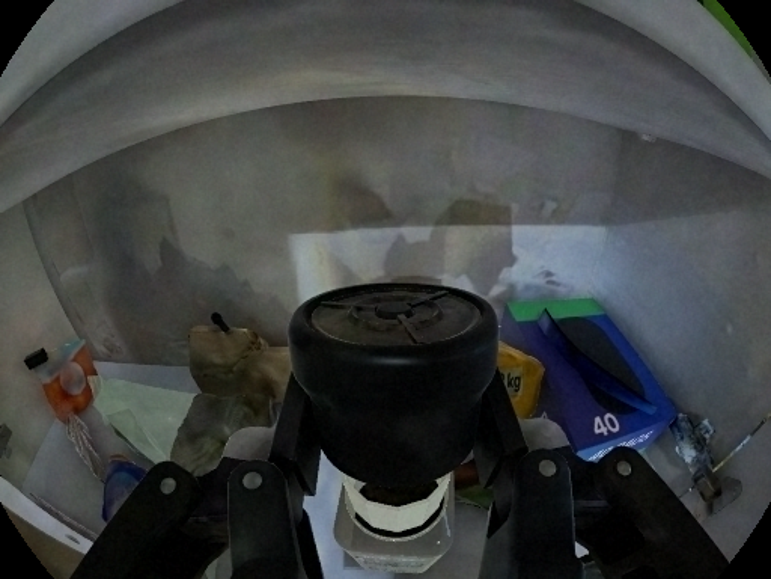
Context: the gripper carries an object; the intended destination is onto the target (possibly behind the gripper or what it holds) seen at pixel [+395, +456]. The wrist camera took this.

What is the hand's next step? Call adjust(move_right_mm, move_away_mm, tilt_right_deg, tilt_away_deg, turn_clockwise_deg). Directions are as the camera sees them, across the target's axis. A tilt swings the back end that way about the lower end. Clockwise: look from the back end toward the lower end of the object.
adjust(-0.5, 0.8, 1, -17, 0)
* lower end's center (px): (397, 428)
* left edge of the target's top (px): (338, 455)
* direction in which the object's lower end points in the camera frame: [0.03, 0.96, 0.26]
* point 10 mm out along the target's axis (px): (395, 443)
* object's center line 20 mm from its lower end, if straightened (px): (397, 386)
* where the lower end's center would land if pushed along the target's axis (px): (397, 458)
